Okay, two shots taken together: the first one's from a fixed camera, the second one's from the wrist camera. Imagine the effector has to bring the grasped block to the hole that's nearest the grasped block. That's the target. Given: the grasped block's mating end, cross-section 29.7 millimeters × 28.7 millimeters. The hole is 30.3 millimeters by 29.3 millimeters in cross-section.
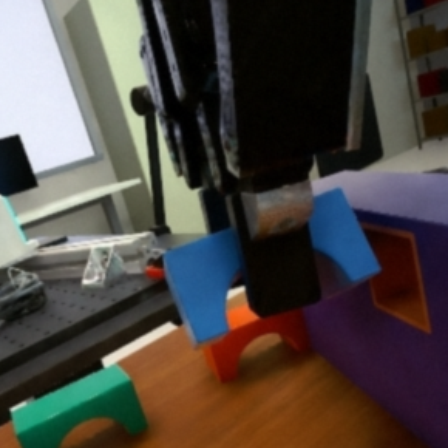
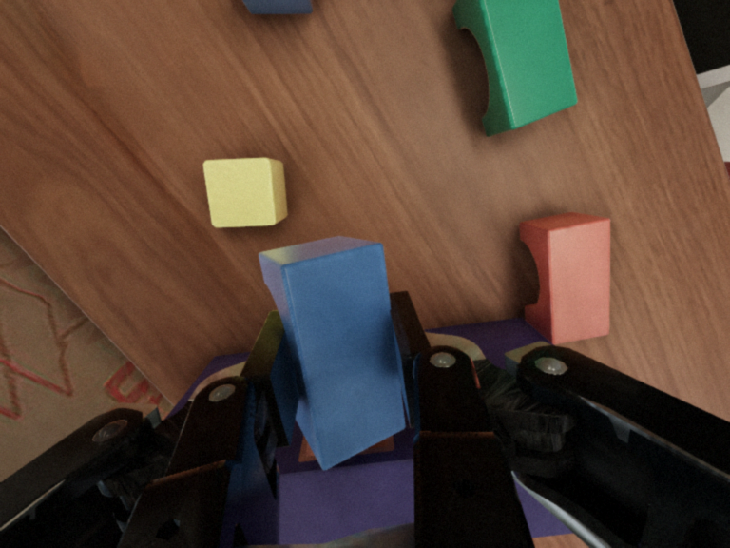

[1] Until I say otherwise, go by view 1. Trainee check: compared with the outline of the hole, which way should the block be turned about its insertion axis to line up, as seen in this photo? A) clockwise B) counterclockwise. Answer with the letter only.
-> A
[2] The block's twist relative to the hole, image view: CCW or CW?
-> CCW
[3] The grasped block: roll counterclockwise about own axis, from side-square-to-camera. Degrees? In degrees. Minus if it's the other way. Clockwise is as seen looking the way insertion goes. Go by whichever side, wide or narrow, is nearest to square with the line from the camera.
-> 9
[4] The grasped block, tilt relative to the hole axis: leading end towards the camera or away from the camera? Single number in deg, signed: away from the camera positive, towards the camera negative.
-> 0
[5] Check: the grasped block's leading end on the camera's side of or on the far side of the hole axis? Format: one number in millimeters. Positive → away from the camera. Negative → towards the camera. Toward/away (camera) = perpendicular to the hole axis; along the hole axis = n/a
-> -4
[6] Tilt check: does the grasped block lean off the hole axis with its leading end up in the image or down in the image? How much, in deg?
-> 1° up
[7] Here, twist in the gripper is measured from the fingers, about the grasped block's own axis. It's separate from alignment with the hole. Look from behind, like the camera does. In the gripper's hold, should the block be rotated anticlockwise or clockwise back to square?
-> It should be rotated clockwise by 26 degrees.
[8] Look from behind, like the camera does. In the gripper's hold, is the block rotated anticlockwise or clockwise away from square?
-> It's rotated anticlockwise by 26 degrees.
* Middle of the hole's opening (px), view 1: (391, 274)
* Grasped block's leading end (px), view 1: (346, 241)
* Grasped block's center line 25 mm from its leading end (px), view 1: (278, 267)
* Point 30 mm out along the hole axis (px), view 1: (311, 303)
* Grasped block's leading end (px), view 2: (346, 422)
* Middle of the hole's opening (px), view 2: (347, 421)
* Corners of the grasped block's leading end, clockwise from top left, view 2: (293, 417), (363, 386), (407, 429), (323, 473)
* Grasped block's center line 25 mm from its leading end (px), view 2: (335, 356)
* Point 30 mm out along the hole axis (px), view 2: (335, 353)
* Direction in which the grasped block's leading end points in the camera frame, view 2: [0.13, 0.96, 0.25]
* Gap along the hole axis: 12 mm
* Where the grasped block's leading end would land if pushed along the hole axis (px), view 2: (352, 452)
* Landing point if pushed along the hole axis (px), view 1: (379, 229)
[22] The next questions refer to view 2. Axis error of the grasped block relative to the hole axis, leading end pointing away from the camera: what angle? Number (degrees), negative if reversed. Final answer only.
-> -2
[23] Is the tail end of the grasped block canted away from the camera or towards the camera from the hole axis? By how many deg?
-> 2° away
